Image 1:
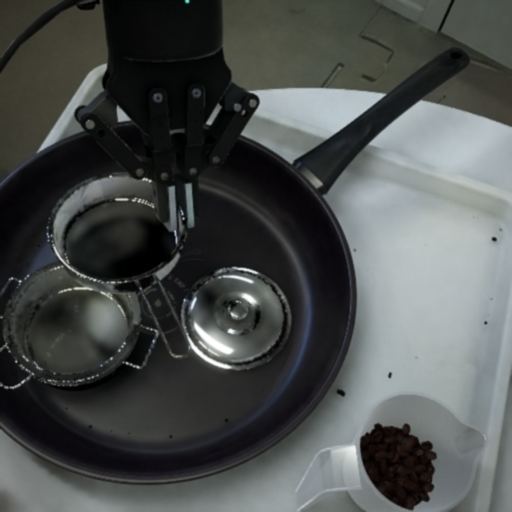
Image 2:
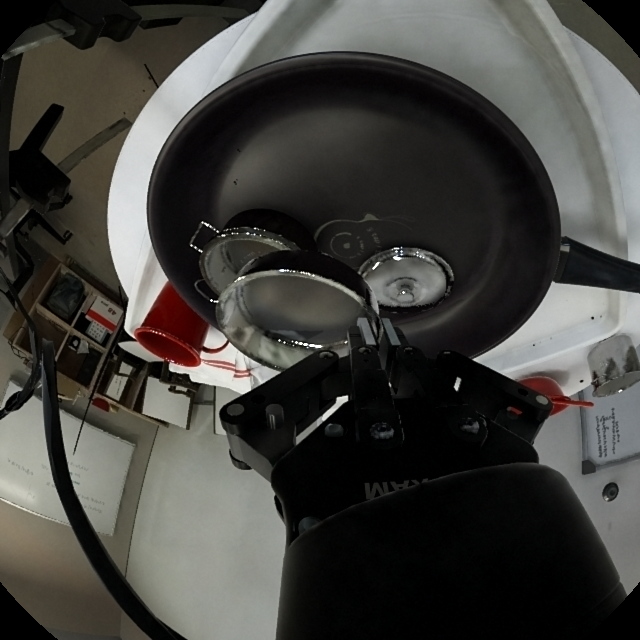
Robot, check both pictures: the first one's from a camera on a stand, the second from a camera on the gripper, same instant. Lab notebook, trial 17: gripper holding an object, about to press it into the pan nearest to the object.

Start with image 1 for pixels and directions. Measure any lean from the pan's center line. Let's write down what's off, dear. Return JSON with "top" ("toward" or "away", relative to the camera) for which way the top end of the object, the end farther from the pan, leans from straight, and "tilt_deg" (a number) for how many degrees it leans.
{"top": "away", "tilt_deg": 6}
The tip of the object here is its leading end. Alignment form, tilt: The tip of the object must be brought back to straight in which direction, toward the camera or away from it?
The tip must be brought back 6° away from the camera.
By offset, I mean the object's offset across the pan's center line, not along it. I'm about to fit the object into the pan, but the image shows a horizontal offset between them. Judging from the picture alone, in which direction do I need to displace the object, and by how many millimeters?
Right, 25 mm.
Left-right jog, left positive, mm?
-25 mm
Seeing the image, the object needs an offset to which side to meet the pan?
The right
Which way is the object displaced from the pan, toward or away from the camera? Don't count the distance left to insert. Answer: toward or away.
away
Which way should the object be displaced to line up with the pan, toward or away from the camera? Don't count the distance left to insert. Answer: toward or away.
toward
